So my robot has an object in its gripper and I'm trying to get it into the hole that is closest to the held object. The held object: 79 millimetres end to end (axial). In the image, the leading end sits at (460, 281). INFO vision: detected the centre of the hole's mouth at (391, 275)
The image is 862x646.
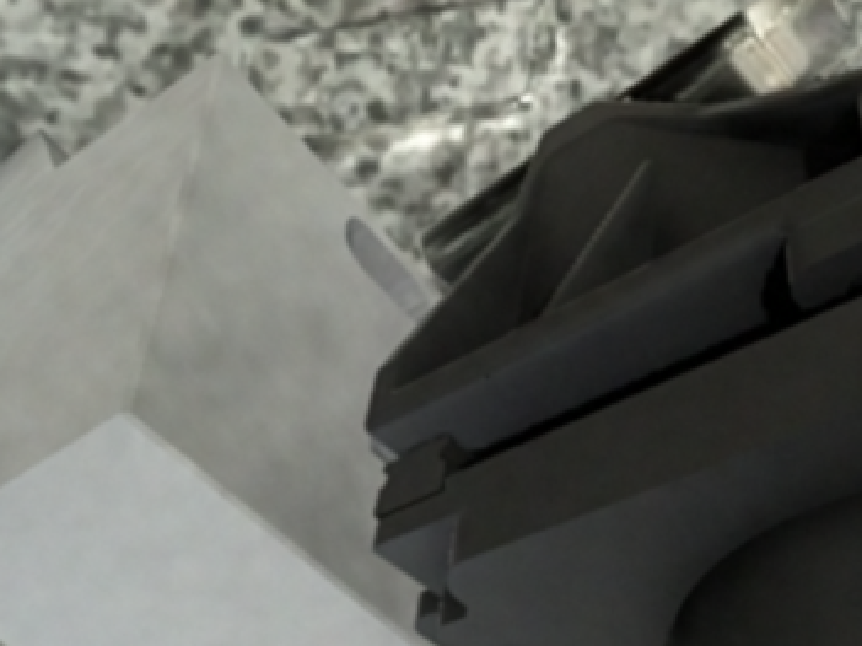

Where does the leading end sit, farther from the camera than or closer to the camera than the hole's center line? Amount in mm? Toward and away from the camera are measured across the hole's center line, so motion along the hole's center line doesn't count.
6.4 mm closer

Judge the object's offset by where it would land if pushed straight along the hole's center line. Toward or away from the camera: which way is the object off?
Toward the camera

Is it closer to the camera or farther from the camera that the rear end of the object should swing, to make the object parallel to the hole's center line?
farther

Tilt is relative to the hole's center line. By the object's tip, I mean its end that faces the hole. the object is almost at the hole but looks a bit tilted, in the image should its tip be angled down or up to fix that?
its tip should be angled up.

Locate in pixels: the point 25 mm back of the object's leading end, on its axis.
(570, 207)

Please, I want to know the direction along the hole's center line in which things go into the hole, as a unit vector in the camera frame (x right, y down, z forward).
[-0.83, 0.48, 0.28]

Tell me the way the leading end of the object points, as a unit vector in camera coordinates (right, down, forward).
[-0.78, 0.49, 0.38]

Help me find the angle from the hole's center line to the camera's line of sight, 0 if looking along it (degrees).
70

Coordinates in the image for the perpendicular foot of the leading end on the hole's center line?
(447, 240)

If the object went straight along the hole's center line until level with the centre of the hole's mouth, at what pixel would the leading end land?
(402, 315)
